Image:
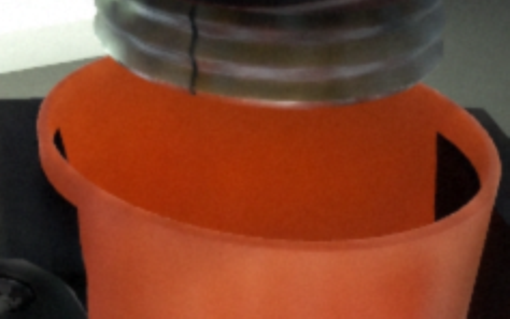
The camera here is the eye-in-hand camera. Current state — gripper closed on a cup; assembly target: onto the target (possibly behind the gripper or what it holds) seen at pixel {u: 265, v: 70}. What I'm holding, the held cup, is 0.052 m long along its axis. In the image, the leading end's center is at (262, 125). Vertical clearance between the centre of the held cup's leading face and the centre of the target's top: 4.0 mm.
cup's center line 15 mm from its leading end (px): (252, 270)
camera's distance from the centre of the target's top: 15.3 cm
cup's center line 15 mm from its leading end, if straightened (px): (254, 274)
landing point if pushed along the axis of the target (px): (264, 83)
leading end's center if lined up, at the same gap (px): (263, 111)
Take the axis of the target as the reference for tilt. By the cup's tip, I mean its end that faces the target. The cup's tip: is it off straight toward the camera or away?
Toward, by 2°.
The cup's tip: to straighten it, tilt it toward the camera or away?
Away, by 2°.
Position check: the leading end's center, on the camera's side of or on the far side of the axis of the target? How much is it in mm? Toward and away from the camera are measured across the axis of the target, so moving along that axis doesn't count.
camera's side, 3.1 mm
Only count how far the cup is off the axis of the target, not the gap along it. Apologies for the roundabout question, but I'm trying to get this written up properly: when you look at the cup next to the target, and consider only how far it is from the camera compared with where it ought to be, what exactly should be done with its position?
Move it farther from the camera
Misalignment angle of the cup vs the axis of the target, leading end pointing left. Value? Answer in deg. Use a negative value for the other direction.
-1
